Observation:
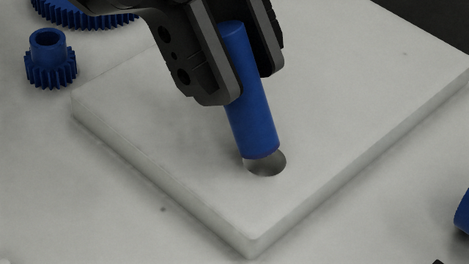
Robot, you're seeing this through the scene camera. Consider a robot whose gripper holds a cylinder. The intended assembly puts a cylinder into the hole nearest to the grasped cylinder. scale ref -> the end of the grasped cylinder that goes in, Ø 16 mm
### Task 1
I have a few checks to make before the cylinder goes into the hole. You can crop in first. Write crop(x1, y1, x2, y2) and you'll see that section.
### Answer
crop(160, 0, 370, 210)
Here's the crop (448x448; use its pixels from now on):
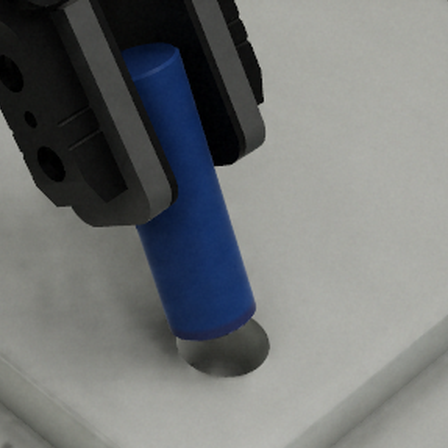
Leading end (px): (213, 318)
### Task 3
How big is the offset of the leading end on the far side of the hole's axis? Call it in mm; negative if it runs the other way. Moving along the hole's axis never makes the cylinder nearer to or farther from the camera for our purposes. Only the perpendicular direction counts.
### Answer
-2.1
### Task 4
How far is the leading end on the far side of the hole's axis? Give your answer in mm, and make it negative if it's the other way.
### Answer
-2.1
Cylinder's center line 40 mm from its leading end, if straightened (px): (235, 145)
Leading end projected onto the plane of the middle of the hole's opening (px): (210, 348)
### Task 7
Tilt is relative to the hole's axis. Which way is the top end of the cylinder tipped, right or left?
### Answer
It's tipped left.
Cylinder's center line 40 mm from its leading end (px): (149, 115)
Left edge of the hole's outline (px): (176, 336)
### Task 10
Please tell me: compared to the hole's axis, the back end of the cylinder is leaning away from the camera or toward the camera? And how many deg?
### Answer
Away, 16 degrees
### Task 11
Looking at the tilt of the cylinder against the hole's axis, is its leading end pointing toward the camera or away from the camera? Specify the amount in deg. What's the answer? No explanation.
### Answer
Toward, 16 degrees
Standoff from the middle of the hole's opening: 7.8 mm
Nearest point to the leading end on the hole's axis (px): (227, 312)
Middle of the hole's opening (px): (223, 342)
